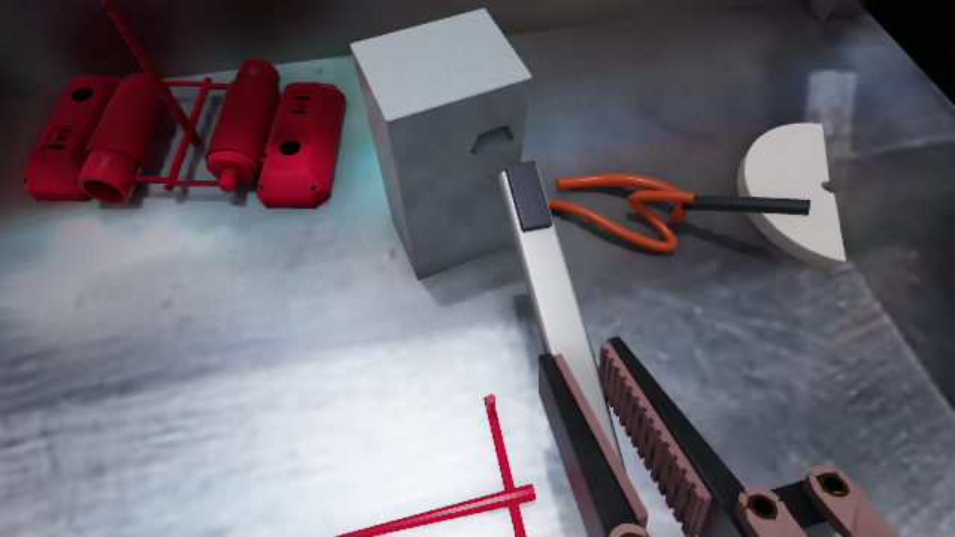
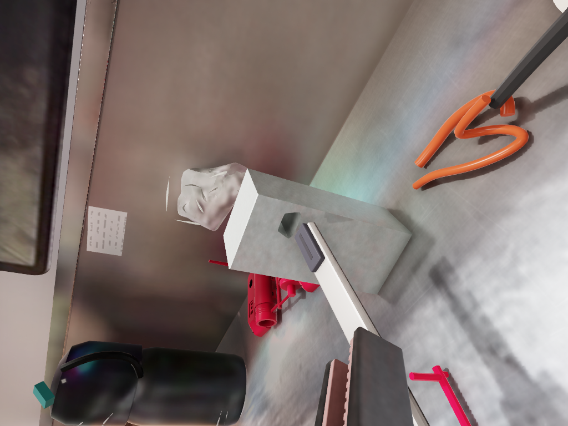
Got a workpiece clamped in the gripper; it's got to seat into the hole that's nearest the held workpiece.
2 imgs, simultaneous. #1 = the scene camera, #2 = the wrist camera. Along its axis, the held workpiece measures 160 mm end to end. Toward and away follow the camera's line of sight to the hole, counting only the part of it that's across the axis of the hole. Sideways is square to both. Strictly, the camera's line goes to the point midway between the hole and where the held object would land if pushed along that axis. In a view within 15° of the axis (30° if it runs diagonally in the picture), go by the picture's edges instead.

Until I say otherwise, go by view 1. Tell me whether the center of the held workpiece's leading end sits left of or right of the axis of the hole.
Right
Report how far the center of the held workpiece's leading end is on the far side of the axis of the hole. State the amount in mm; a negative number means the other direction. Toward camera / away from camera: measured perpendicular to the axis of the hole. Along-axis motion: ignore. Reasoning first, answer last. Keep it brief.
View 1: leading end at (517, 168), hole at (492, 139)
View 2: leading end at (303, 230), hole at (289, 224)
Let g be the gap along the axis, d the offset away from view 1's camera, and s the offset to the right in view 1
s ≈ 2.7 mm
In view 1 it looks 14.5 mm out along the axis: 0.79 g + 0.61 d = 14.5
In view 2 it looks 6.0 mm across the axis (right is positive): 0.93 d + 0.38 s = 6.0
Solving: g = 14.2 mm, d = 5.3 mm
Final answer: 5.3
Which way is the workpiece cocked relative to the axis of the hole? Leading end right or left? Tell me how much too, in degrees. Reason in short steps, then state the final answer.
Leading end at (517, 168)
50 mm back along its center line: (551, 286)
If it were straight, that would be at (579, 270)
The difference has a component of 32.5 px left
At about 2.81 px/mm, that's 32.5 / 2.81 = 11.6 mm
Its tail end leans asin(11.6 / 50) = 13° that way, so its leading end points right
Final answer: 13° right
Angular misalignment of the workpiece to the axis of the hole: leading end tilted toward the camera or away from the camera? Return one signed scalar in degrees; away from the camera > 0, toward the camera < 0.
-5
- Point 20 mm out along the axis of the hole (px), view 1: (514, 176)
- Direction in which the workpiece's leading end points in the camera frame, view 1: [-0.22, -0.92, 0.32]
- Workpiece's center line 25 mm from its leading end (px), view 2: (319, 262)
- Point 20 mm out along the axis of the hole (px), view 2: (297, 241)
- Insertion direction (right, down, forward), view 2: [-0.23, -0.46, 0.86]
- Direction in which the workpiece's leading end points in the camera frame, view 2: [-0.31, -0.64, 0.70]
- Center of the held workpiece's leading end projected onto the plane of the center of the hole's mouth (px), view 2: (297, 219)
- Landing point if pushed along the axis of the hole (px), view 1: (502, 143)
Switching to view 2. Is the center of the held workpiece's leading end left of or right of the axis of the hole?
Right
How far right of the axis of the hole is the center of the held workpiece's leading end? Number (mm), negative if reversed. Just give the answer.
6.0
